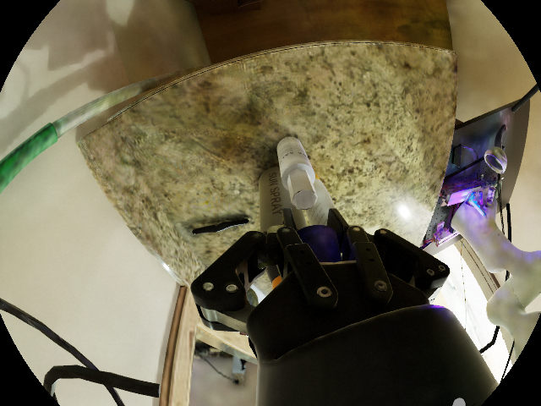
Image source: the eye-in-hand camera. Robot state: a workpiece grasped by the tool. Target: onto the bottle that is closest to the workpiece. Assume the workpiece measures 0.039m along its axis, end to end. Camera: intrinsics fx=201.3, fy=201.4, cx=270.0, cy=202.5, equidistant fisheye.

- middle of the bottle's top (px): (304, 199)
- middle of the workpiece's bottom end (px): (314, 239)
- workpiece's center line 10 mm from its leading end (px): (315, 250)
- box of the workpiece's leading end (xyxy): [291, 224, 336, 251]
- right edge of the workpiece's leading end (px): (336, 234)
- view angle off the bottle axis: 38 degrees
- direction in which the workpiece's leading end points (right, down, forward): [0.02, -0.68, 0.73]
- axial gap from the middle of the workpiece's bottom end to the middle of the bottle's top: 37.7 mm
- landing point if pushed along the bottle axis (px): (306, 208)
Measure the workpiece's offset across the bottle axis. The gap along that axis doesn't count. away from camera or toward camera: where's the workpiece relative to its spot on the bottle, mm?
away from camera, 9.7 mm
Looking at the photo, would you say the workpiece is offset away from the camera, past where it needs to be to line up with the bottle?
Yes
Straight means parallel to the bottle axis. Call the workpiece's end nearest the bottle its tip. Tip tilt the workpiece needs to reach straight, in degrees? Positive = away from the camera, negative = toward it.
+4°
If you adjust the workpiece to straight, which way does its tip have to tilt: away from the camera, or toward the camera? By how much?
Away from the camera, 4 degrees
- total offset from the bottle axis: 9.8 mm
